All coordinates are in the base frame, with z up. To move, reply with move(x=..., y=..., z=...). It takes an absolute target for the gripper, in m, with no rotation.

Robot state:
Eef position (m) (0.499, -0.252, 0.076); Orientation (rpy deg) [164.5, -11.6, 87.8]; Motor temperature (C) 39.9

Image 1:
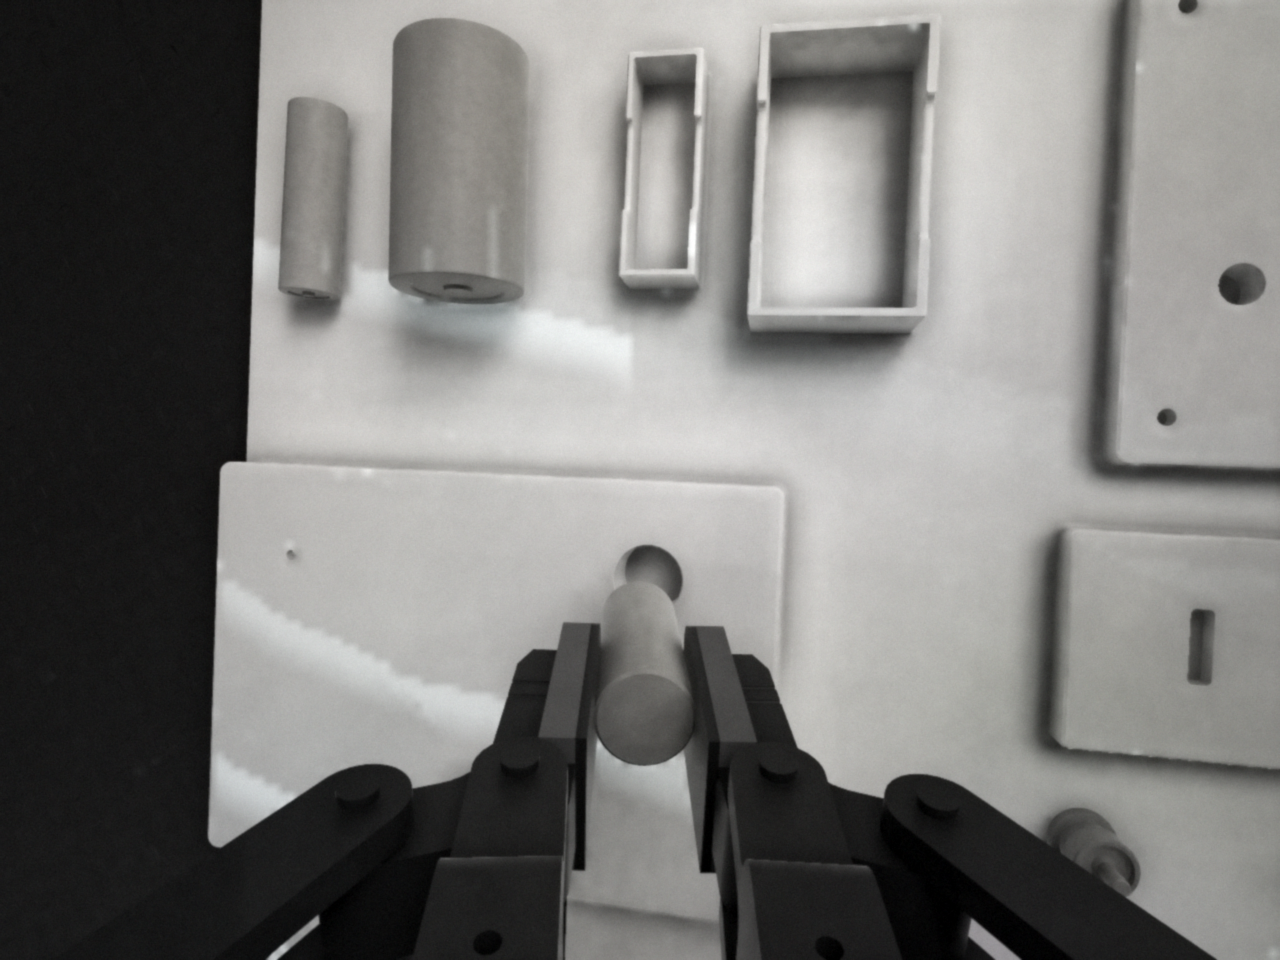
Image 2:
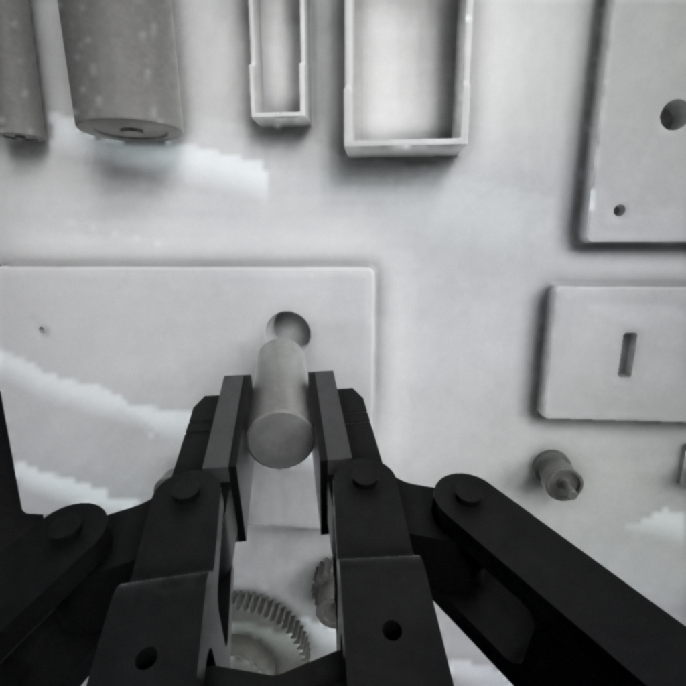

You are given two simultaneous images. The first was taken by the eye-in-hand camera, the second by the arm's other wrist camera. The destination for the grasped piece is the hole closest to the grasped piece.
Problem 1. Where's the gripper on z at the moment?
0.076 m
